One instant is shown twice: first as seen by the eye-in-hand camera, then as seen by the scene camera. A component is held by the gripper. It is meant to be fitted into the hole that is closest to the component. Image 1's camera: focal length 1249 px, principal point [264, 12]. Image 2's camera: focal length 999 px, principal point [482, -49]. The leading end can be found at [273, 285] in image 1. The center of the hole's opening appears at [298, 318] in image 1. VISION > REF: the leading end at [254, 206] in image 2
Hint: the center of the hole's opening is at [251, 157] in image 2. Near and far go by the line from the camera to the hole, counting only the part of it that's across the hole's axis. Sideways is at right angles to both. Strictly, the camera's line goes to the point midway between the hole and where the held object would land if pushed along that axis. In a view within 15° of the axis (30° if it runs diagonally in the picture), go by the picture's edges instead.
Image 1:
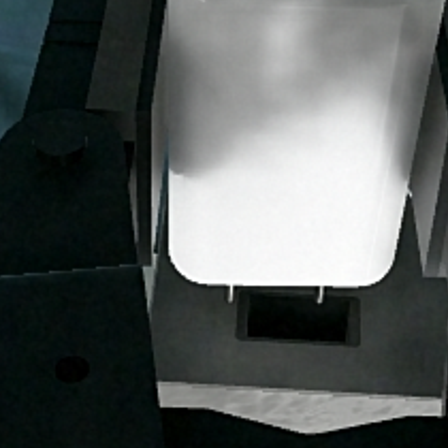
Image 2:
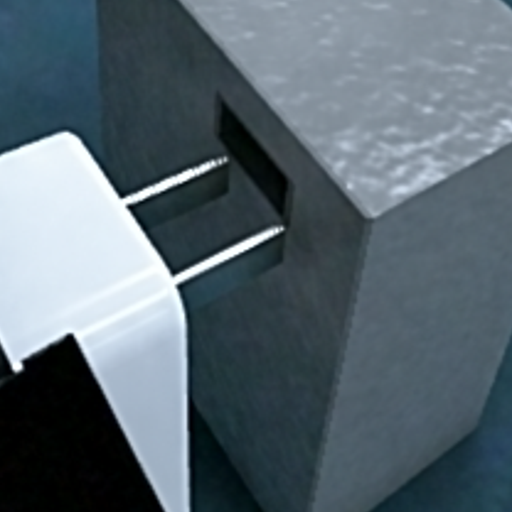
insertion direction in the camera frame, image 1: [-0.03, 0.74, 0.67]
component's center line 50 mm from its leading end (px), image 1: [297, 33]
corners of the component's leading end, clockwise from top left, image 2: [225, 151], [287, 227], [285, 263], [224, 187]
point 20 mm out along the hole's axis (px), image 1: [305, 231]
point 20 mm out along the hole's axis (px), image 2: [89, 232]
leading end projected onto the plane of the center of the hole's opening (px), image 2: [266, 200]
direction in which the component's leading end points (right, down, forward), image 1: [-0.05, 0.74, 0.67]
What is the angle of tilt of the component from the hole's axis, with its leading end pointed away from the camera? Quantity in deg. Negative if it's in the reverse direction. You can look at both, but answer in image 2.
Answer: -1
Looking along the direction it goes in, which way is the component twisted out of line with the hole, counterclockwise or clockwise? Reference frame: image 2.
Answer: It's twisted 4° counterclockwise out of line.
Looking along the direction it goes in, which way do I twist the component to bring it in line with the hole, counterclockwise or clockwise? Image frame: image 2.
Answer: Twist it 4° clockwise.
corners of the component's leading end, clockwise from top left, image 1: [224, 266], [321, 268], [324, 305], [224, 304]
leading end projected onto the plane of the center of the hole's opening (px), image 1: [273, 292]
